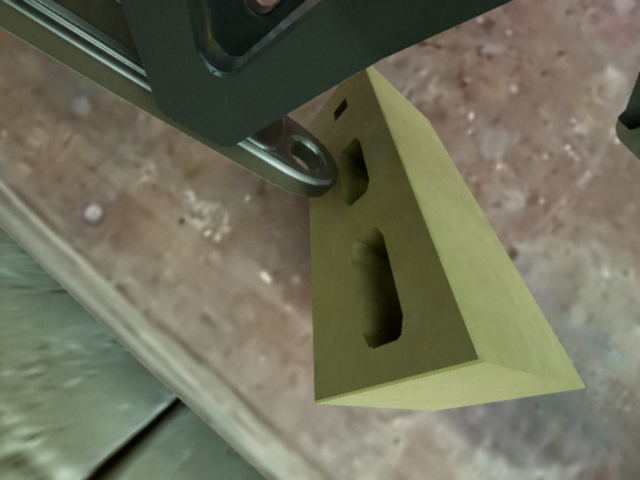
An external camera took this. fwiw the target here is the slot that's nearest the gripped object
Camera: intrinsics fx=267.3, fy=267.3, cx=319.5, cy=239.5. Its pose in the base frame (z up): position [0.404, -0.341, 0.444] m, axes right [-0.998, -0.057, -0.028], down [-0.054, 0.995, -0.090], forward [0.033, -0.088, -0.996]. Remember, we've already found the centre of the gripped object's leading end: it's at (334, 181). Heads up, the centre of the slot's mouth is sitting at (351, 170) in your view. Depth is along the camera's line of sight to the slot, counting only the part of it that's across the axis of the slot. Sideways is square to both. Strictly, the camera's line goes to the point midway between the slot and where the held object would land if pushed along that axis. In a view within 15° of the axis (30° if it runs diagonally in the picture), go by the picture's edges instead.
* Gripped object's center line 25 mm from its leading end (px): (259, 133)
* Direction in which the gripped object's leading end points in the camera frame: [0.80, 0.40, 0.44]
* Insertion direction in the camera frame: [0.80, 0.35, 0.49]
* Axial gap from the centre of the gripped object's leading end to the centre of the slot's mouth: 2.5 mm
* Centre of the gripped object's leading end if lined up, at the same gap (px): (345, 166)
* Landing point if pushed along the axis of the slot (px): (340, 185)
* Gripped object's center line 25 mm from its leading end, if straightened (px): (258, 136)
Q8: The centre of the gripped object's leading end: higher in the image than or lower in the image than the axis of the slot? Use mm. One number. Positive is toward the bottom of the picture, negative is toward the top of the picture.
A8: 5.5
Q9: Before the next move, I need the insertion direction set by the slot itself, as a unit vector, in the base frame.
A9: [-0.80, 0.26, -0.55]
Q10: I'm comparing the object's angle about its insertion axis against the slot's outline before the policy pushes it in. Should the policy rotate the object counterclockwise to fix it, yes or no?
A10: Yes.
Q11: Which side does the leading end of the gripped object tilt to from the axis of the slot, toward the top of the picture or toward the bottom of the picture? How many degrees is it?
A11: 1° down
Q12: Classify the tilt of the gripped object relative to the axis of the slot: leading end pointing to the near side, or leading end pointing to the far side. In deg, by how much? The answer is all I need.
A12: 4° to the near side
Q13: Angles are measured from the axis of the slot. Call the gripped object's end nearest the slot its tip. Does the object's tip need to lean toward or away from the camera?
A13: It needs to lean away from the camera.
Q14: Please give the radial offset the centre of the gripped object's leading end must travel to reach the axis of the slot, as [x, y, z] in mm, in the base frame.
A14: [-2.9, -4.1, 2.3]
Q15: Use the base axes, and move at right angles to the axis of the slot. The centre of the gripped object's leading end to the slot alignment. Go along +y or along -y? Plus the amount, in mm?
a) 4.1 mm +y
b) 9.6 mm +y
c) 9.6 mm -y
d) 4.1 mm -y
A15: d
